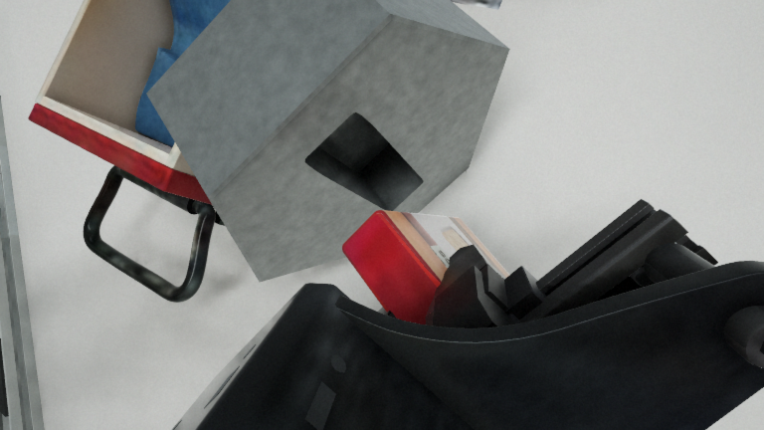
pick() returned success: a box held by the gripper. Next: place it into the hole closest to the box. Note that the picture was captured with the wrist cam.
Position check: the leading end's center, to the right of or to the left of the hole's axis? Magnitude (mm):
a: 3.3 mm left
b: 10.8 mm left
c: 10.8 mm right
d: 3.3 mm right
a
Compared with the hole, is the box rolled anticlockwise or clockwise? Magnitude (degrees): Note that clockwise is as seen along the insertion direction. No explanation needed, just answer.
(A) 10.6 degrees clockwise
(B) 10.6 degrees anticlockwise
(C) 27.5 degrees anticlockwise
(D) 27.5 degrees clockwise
B
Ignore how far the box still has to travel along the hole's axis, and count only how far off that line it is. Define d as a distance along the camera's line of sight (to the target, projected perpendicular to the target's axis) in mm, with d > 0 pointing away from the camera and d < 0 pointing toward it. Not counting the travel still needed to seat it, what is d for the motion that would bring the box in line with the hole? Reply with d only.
1.4
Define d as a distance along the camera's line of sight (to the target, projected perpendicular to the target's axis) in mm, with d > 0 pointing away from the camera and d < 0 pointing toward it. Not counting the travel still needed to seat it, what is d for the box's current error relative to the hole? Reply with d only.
-1.4
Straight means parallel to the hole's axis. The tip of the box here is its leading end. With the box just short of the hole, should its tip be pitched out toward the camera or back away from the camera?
Back away from the camera
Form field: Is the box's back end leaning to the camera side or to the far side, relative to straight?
The back end leans 1.9° to the far side.
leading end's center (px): (410, 228)
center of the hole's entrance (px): (377, 174)
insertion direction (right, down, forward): [-0.58, -0.72, 0.37]
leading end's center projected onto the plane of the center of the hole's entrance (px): (369, 178)
